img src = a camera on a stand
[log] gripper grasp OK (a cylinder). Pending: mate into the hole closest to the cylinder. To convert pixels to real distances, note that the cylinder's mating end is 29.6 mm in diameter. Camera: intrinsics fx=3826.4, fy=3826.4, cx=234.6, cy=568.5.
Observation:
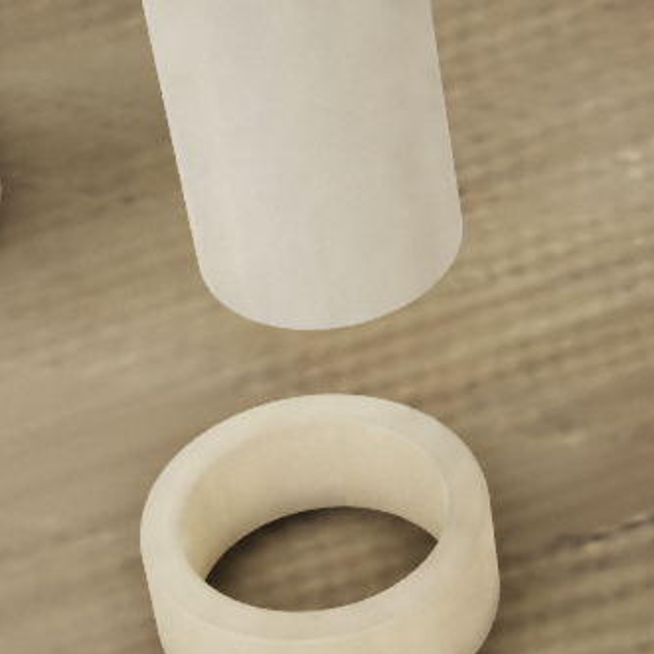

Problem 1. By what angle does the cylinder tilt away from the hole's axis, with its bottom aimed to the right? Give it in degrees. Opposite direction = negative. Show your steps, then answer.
Bottom at (330, 241)
30 mm back along its center line: (291, 24)
If it were straight, that would be at (296, 24)
The difference has a component of 4.6 px to the left
At about 9.53 px/mm, that's 4.6 / 9.53 = 0.5 mm
Its top leans asin(0.5 / 30) = 1° that way, so its bottom points to the right
So: 1
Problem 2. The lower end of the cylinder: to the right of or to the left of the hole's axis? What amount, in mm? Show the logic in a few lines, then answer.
Bottom at (330, 241), hole at (312, 508)
Gap along the axis ≈ 39.5 mm
Pushed straight in, it lands at (370, 496)
Its miss has a component of 59.1 px to the right
Scale that way ≈ 8.5 px/mm
Offset = 59.1 / 8.5 = 7.0 mm
So: right, 7.0 mm
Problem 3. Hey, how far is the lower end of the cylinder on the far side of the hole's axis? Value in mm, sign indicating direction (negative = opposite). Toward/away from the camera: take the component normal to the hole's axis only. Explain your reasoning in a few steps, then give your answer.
Bottom at (330, 241), hole at (312, 508)
Gap along the axis ≈ 39.5 mm
Pushed straight in, it lands at (370, 496)
Its miss has a component of 2.5 px further from the camera
Scale that way ≈ 5.89 px/mm
Offset = 2.5 / 5.89 = 0.4 mm
So: 0.4
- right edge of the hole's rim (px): (449, 486)
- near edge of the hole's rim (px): (327, 606)
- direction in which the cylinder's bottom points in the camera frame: [0.15, 0.70, 0.69]
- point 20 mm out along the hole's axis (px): (290, 384)
